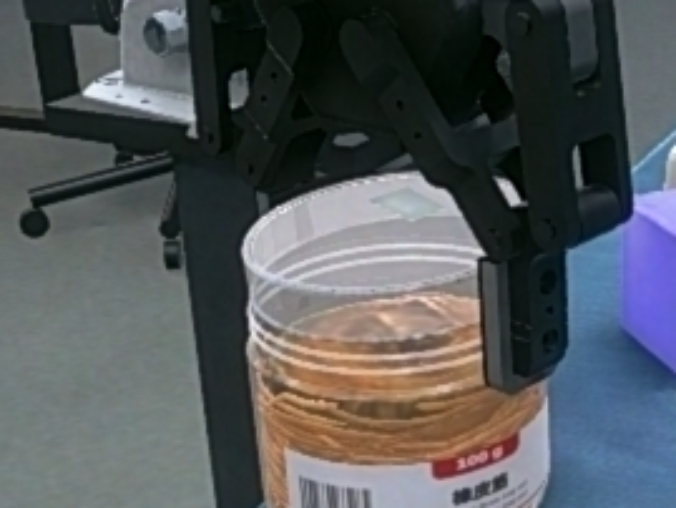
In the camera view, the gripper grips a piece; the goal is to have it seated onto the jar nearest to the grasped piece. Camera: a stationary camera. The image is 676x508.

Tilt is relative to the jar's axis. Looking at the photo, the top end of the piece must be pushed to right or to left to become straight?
right
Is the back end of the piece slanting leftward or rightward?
It slants leftward.
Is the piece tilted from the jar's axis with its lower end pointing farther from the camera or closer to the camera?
farther
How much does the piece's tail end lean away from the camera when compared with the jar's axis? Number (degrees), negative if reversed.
-2.2
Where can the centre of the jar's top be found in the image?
[394, 294]
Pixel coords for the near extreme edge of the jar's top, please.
[398, 356]
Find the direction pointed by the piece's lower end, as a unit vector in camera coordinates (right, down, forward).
[0.09, 0.90, 0.42]
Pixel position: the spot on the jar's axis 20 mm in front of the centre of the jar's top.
[389, 225]
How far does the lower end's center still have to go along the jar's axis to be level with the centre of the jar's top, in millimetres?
4.9 mm
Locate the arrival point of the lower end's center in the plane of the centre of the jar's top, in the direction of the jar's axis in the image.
[402, 290]
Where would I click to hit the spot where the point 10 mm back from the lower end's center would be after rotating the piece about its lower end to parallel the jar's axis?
[399, 239]
